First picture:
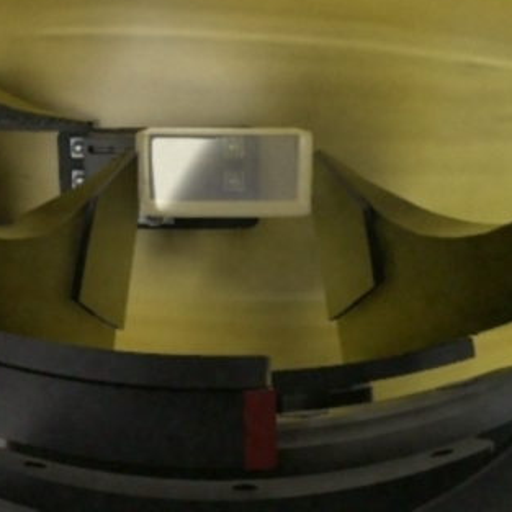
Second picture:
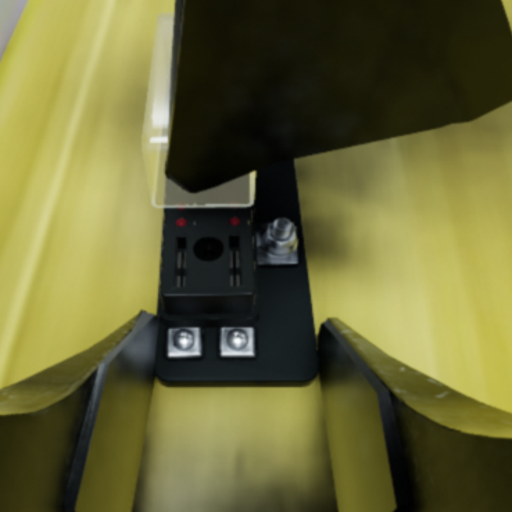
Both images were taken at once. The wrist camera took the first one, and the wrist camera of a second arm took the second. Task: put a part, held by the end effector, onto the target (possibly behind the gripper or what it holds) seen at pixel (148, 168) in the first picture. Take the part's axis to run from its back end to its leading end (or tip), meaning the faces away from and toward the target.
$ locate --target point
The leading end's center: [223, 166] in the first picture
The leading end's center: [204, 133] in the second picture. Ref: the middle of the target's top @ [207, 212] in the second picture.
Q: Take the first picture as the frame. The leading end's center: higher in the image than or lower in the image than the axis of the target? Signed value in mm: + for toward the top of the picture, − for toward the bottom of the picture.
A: 2
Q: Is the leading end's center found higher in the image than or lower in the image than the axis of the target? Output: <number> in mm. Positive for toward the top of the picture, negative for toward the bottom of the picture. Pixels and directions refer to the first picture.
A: 2
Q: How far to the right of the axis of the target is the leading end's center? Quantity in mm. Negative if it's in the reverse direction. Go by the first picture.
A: 33
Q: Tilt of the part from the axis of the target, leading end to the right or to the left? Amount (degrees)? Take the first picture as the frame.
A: Right, 0.3°
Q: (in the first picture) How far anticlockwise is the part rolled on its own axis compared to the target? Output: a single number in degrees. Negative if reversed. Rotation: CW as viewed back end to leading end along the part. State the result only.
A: -0.9
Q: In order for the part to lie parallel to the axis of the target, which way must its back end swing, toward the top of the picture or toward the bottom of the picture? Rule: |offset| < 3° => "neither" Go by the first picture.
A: neither
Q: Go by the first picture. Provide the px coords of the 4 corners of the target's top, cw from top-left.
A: [80, 136], [218, 134], [219, 200], [83, 198]
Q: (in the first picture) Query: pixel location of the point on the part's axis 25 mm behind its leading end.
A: [224, 175]
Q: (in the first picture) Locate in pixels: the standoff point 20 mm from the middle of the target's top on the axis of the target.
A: [139, 175]
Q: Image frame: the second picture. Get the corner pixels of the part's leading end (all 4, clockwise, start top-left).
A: [164, 74], [249, 72], [254, 206], [151, 207]
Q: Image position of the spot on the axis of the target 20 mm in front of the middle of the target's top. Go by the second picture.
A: [205, 166]
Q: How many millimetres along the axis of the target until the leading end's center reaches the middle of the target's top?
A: 3 mm
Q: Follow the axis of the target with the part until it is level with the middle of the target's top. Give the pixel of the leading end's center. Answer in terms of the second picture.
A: [205, 140]
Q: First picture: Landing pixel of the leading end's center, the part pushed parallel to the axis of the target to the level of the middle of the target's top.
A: [223, 165]
